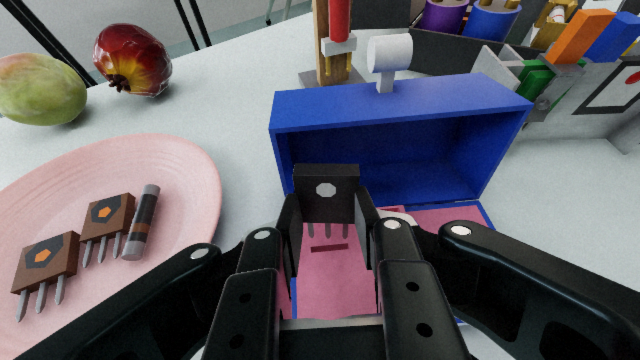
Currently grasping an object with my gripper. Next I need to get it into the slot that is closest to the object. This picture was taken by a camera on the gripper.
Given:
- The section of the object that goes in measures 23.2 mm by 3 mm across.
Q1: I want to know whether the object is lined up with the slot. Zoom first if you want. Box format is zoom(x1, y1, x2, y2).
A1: zoom(220, 140, 370, 290)
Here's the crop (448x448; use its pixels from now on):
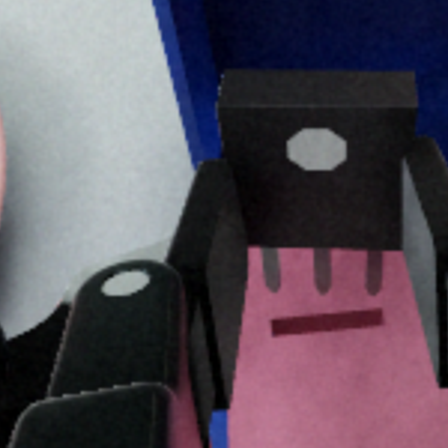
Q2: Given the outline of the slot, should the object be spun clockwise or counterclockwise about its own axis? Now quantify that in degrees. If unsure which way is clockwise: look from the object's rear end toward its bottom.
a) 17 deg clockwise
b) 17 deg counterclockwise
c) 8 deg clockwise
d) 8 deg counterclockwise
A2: d
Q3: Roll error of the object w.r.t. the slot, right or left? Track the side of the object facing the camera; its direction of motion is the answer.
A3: Left
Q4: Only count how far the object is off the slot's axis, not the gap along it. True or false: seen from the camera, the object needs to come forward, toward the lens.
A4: True
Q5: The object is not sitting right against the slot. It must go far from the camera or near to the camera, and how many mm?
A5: Near to the camera, by 1.2 mm.
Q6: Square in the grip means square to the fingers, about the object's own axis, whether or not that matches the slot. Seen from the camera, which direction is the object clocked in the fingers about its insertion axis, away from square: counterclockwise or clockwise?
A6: clockwise
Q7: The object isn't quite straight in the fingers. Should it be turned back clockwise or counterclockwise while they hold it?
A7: It should be turned back counterclockwise, 6 degrees.
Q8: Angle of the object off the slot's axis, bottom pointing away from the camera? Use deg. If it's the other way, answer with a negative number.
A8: -11
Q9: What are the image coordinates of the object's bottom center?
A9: [323, 293]
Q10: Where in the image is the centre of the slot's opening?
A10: [327, 322]
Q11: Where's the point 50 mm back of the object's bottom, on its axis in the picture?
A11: [317, 107]
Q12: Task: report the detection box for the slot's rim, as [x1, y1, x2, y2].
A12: [269, 307, 385, 337]
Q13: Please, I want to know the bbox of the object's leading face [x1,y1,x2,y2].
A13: [270, 287, 377, 298]
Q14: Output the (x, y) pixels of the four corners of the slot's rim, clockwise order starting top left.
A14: [269, 318], [382, 307], [385, 326], [270, 337]
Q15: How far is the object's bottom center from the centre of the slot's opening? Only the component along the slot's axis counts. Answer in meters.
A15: 0.0130 m
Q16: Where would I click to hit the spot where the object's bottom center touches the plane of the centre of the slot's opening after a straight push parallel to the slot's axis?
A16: [324, 317]
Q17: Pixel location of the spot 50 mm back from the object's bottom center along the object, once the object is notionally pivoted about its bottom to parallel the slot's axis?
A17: [315, 155]
